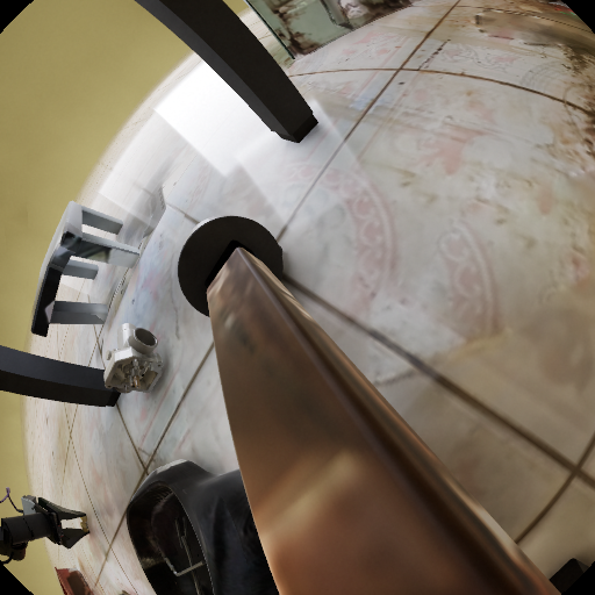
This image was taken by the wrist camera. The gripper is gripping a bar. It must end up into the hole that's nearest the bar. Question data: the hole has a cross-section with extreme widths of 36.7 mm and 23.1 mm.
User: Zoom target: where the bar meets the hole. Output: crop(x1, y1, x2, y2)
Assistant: crop(170, 200, 440, 470)
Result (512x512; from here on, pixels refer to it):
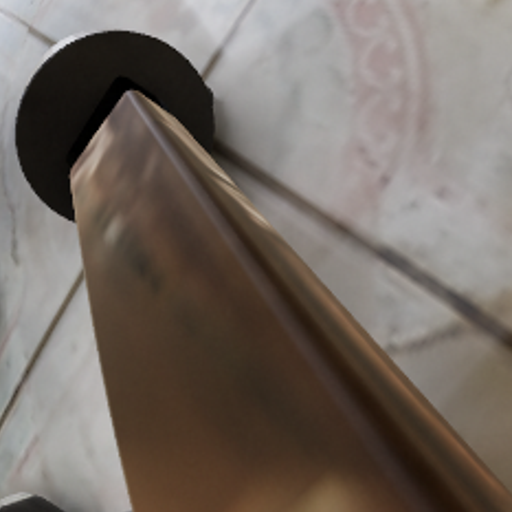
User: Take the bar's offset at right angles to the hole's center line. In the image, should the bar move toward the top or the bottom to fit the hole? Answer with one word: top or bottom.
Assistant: top
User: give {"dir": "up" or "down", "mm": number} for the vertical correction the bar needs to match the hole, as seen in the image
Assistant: {"dir": "up", "mm": 2.2}
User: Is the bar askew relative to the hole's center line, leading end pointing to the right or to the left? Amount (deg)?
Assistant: Right, 1°
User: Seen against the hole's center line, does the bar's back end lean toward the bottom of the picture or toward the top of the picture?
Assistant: Down
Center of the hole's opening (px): (117, 134)
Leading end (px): (124, 150)
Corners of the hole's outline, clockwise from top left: (119, 72), (172, 107), (117, 193), (62, 162)
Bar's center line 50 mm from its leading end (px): (152, 214)
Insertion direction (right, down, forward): [-0.36, -0.31, 0.88]
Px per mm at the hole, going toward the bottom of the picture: 2.8
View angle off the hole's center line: 15°
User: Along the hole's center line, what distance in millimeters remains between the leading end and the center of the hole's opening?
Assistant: Unclear when looking along the axis: probably 3 to 23 mm. A look from the side would help.
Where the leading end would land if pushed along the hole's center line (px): (118, 140)
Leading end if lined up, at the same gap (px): (123, 143)
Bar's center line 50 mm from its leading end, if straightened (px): (156, 201)
